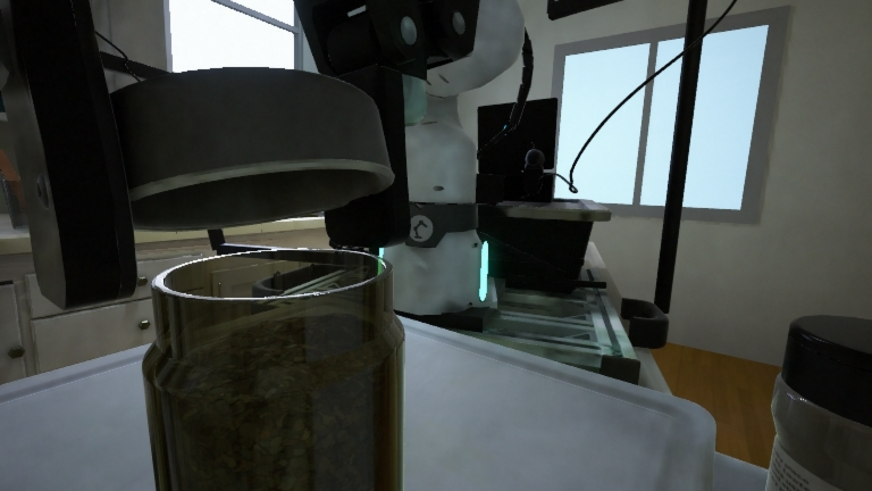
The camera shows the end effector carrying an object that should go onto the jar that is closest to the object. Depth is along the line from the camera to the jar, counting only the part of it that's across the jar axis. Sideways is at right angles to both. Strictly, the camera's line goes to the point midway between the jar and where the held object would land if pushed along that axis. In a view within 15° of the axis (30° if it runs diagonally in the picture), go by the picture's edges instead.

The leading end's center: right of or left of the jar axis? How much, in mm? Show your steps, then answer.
Leading end at x=267, y=205, jar at x=283, y=267
Gap along the axis ≈ 11.2 mm
Pushed straight on, it lands at x=270, y=268
Its miss has a component of 13.1 px left
Scale that way ≈ 6.02 px/mm
Offset = 13.1 / 6.02 = 2.2 mm
Answer: left, 2.2 mm
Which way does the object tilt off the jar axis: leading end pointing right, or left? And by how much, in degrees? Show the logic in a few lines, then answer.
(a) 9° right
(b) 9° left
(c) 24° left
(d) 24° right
Leading end at x=267, y=205
10 mm back along its center line: x=255, y=148
If it were straight, that would be at x=263, y=145
The difference has a component of 9.3 px left
At about 6.4 px/mm, that's 9.3 / 6.4 = 1.5 mm
Its tail end leans asin(1.5 / 10) = 9° that way, so its leading end points right
Answer: a
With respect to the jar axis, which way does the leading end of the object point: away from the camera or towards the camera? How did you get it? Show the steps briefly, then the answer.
If it were straight, the object would be seen about 86° from end-on
It's seen about 100° from end-on
Its tail end leans 100 - 86 = 14° away from the camera, so its leading end points towards the camera
Answer: towards
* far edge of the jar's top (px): x=281, y=248
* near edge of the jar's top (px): x=287, y=299
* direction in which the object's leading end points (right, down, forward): [0.21, 0.98, 0.00]
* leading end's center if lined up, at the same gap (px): x=280, y=205
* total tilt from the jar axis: 16°
